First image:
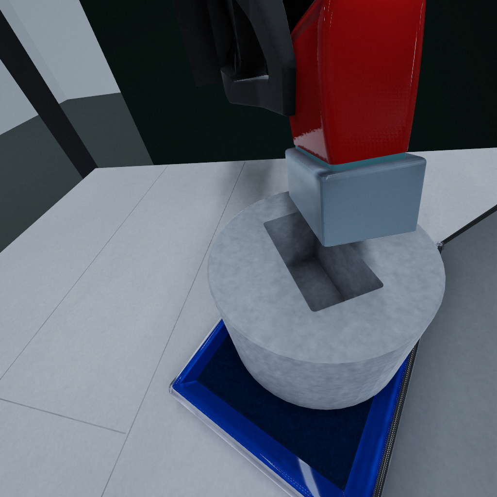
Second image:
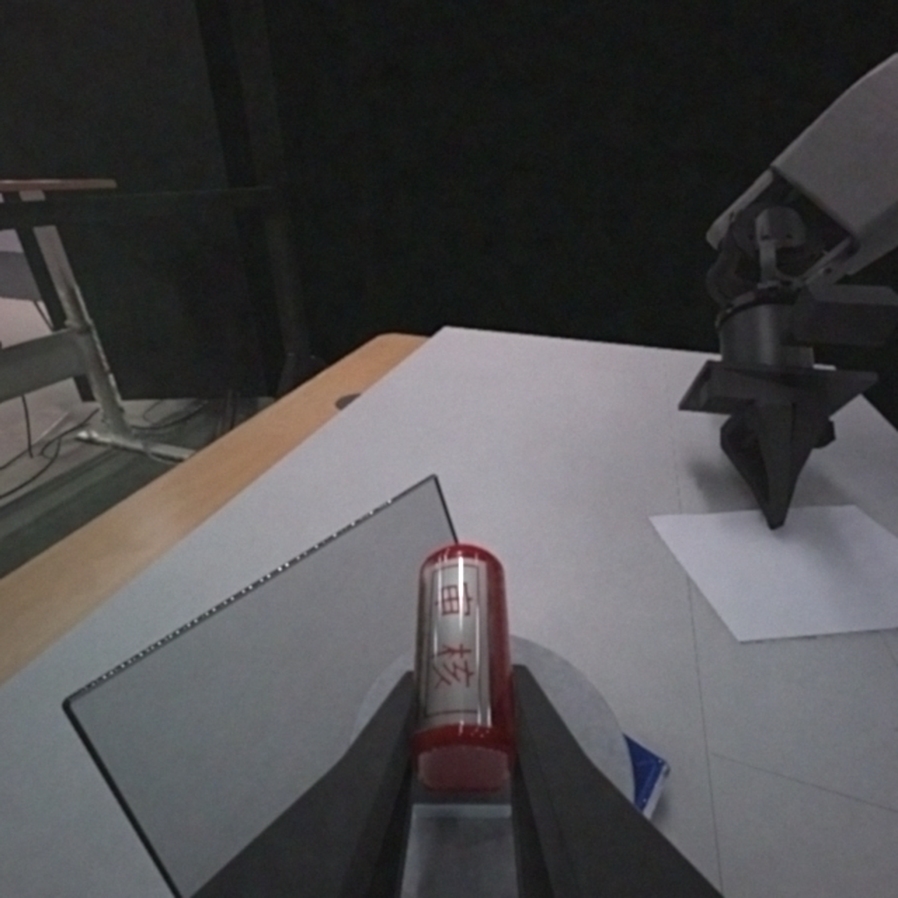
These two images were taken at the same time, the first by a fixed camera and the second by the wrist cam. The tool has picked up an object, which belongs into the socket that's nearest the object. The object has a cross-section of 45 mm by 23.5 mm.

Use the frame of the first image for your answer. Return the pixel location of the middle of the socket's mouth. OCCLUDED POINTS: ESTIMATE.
(314, 249)
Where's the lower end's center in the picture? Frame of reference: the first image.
(338, 209)
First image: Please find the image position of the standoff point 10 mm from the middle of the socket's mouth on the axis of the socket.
(314, 229)
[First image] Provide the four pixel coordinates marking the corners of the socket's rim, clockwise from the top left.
(262, 223), (315, 205), (385, 286), (312, 313)
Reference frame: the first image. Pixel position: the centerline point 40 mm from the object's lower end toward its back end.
(337, 59)
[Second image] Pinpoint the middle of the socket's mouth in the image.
(487, 743)
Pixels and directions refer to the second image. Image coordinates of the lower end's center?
(461, 713)
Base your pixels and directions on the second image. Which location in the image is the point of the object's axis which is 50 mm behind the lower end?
(463, 636)
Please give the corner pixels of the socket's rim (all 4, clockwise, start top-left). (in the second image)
(433, 679), (506, 667), (556, 825), (461, 846)
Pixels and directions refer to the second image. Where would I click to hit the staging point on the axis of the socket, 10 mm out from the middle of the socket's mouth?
(488, 722)
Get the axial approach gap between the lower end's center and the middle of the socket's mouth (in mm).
16 mm
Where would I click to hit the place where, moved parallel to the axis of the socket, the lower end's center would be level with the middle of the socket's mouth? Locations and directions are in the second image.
(460, 747)
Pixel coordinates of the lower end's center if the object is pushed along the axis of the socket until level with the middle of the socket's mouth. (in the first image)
(334, 243)
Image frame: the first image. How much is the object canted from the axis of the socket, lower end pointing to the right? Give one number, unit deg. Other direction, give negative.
+5
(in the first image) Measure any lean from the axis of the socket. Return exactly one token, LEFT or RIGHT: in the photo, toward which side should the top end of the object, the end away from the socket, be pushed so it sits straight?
RIGHT
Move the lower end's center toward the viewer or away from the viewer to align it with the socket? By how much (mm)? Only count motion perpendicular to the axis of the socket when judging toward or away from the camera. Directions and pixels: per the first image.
Toward, 4 mm
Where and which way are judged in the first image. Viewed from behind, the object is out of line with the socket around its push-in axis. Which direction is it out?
Clockwise
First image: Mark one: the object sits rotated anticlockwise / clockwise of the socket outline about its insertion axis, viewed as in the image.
clockwise
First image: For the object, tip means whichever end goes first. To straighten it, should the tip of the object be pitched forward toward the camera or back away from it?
The tip should be pitched back away from the camera.
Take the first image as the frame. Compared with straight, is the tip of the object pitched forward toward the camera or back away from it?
The tip is pitched forward toward the camera.
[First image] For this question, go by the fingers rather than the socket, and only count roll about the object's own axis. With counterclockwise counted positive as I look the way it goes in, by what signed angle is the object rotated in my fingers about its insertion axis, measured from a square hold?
3°
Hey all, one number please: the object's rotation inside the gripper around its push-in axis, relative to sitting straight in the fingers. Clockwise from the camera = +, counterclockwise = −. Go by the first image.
-3°
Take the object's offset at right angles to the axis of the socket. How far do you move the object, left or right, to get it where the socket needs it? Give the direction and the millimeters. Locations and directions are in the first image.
7 mm left
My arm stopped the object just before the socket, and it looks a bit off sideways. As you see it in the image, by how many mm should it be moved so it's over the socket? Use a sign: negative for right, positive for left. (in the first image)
+7 mm
